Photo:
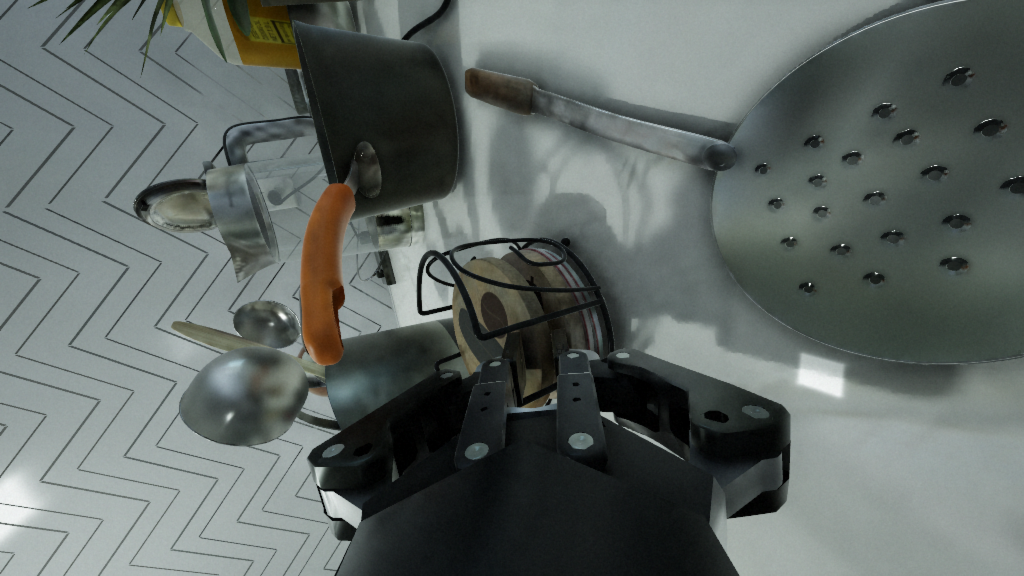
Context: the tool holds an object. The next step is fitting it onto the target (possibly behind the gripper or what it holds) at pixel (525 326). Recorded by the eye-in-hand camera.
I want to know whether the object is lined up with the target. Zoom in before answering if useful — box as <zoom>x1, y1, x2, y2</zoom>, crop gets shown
<zoom>400, 230, 640, 470</zoom>
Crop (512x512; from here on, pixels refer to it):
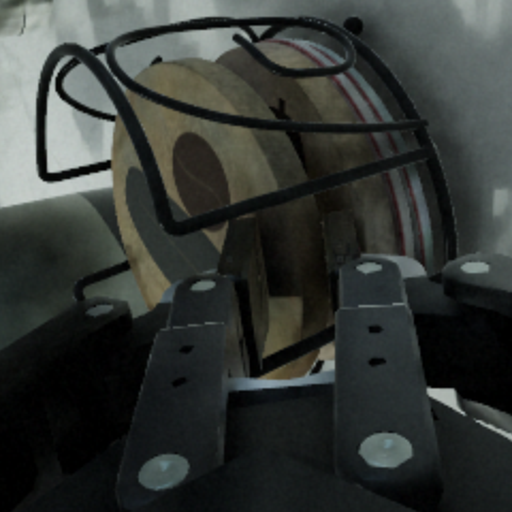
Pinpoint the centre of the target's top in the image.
[268, 205]
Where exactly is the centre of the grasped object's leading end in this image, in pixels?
[216, 224]
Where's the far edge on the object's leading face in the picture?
[148, 246]
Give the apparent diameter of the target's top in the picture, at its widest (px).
328 px
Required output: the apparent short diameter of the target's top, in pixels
143 px
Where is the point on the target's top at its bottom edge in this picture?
[321, 363]
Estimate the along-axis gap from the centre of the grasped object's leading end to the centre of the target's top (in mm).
18 mm
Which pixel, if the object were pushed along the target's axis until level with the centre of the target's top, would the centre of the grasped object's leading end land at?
[268, 207]
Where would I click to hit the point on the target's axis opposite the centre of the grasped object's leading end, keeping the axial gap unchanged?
[216, 222]
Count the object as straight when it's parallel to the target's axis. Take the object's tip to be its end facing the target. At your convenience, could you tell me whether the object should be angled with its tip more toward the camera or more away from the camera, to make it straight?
Toward
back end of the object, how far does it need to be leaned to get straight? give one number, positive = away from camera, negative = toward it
+9°
